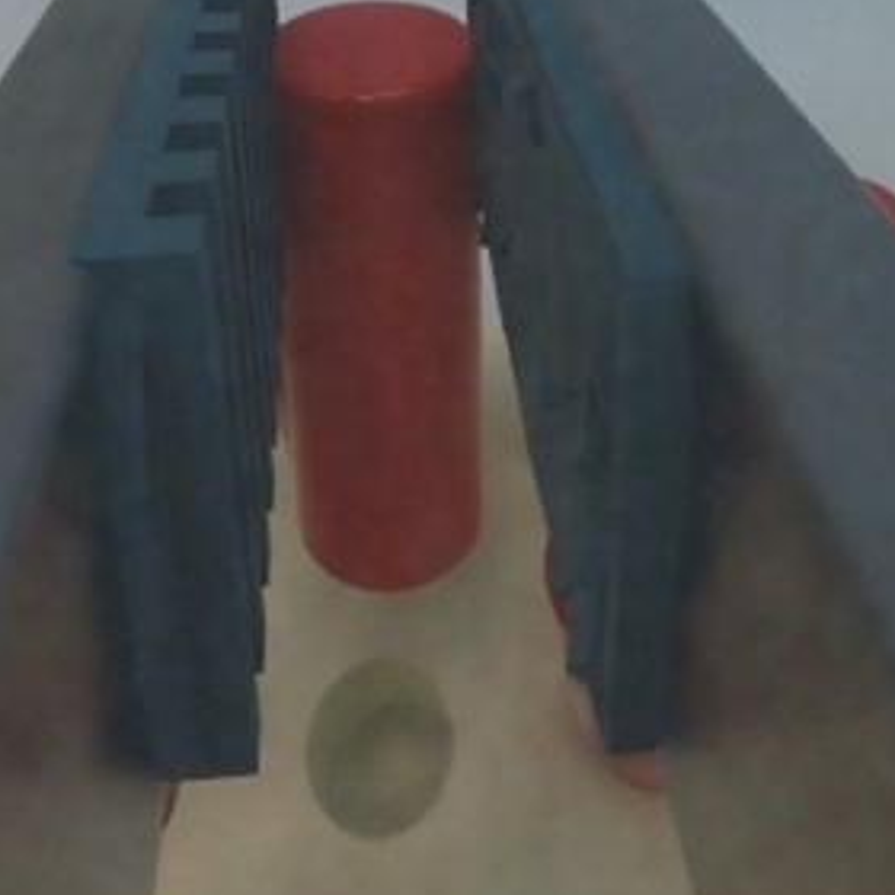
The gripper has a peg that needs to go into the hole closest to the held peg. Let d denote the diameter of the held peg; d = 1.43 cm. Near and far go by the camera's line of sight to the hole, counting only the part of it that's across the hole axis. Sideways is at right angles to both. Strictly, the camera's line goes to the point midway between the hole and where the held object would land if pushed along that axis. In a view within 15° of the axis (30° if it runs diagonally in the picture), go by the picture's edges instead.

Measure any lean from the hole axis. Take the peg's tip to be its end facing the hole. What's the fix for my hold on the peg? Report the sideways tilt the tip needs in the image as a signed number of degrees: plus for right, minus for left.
16°
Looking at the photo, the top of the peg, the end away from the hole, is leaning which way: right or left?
right
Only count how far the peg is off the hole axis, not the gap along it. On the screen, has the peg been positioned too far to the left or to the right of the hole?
It has been positioned too far to the right.
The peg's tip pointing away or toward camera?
toward
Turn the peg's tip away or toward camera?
away
